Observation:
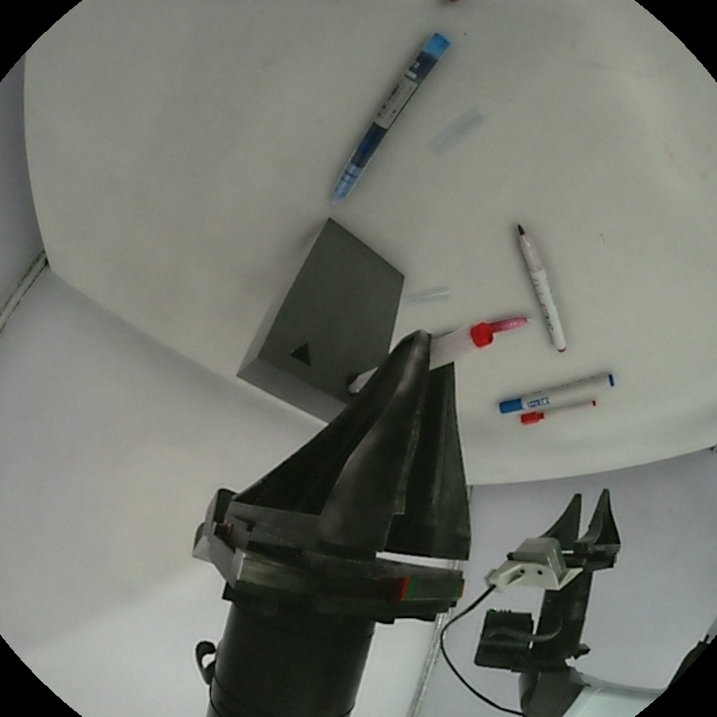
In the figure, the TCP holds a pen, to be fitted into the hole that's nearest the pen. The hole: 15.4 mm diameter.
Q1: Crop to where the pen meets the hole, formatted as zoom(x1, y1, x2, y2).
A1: zoom(290, 340, 390, 440)
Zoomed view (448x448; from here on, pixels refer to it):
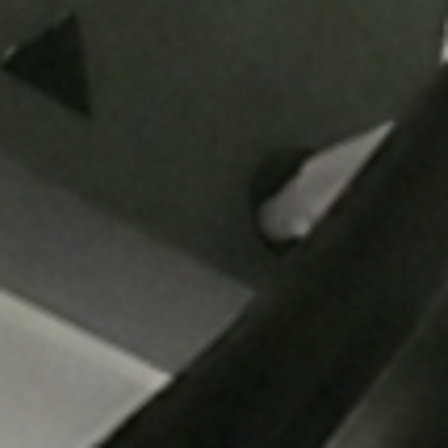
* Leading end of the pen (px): (270, 222)
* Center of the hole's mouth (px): (301, 207)
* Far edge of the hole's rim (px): (346, 190)
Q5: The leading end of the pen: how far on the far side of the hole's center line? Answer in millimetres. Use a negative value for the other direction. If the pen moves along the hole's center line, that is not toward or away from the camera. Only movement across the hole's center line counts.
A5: -5.9
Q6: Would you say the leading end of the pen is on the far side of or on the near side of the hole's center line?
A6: Near side
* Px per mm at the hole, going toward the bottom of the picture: 8.4
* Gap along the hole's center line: 1.0 mm
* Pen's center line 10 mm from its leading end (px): (319, 202)
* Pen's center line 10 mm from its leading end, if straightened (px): (323, 202)
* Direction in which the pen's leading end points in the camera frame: [-0.55, 0.29, 0.78]
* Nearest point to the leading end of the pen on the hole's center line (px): (306, 205)
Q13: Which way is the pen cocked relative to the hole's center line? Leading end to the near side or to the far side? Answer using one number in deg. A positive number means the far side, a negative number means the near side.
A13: 3.4
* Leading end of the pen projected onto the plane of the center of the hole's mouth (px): (265, 223)
